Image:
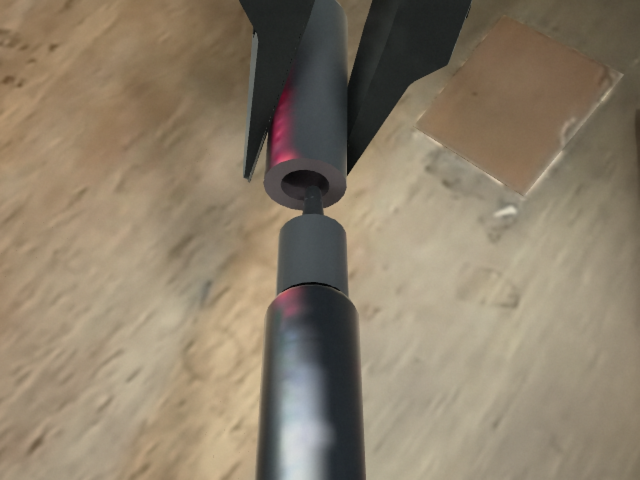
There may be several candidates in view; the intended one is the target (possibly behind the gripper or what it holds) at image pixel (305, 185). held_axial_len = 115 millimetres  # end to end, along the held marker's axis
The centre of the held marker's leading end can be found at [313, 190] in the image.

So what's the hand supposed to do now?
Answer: Swing the held marker's rear end 10° away from the camera, pivoting on its leading end. Then slide it straight in.
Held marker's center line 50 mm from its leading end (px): [310, 436]
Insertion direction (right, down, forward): [0.03, -0.82, 0.57]
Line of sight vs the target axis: 51°
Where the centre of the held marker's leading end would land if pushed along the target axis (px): [313, 185]
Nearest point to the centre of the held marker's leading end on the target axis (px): [304, 191]
